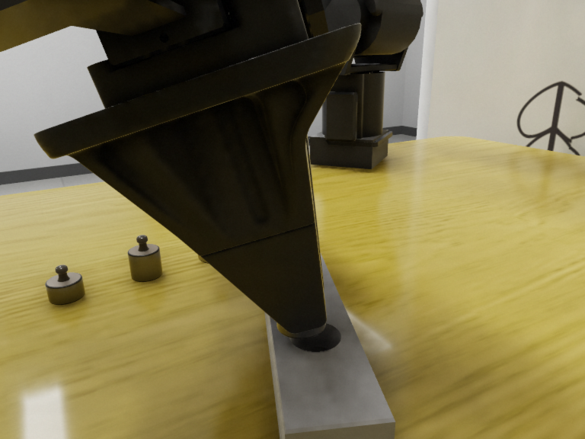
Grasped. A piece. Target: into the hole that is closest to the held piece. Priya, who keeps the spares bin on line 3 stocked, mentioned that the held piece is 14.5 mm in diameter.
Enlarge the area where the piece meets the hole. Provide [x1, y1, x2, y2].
[220, 260, 360, 400]
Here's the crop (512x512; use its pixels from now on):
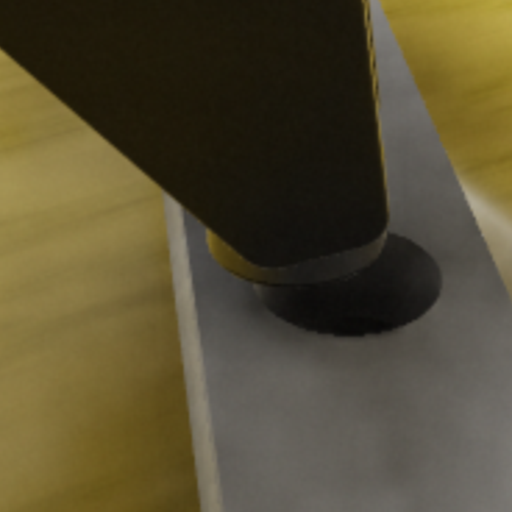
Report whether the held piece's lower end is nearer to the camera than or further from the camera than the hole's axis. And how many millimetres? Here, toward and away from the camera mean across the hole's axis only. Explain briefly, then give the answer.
Lower end at [296, 241], hole at [347, 277]
Gap along the axis ≈ 2.5 mm
Pushed straight in, it lands at [297, 267]
Its miss has a component of 10.2 px further from the camera
Scale that way ≈ 7.1 px/mm
Offset = 10.2 / 7.1 = 1.4 mm
Answer: further, 1.4 mm
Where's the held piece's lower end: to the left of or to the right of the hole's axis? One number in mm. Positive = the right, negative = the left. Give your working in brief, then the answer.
Lower end at [296, 241], hole at [347, 277]
Gap along the axis ≈ 2.5 mm
Pushed straight in, it lands at [297, 267]
Its miss has a component of 50.3 px to the left
Scale that way ≈ 12.22 px/mm
Offset = 50.3 / 12.22 = 4.1 mm
Answer: -4.1
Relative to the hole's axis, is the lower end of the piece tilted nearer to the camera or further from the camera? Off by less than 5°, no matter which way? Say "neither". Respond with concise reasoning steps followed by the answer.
If it were straight, the piece would be seen about 57° from end-on
It's seen about 58° from end-on
Its rear end leans 58 - 57 = 1° further from the camera, so its lower end points nearer to the camera
Answer: neither
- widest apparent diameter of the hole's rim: 188 px
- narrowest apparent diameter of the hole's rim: 109 px
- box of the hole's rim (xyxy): [253, 225, 441, 335]
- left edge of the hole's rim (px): [253, 277]
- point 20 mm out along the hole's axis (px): [347, 57]
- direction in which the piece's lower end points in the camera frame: [0.04, 0.95, 0.32]
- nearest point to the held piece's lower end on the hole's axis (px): [347, 251]
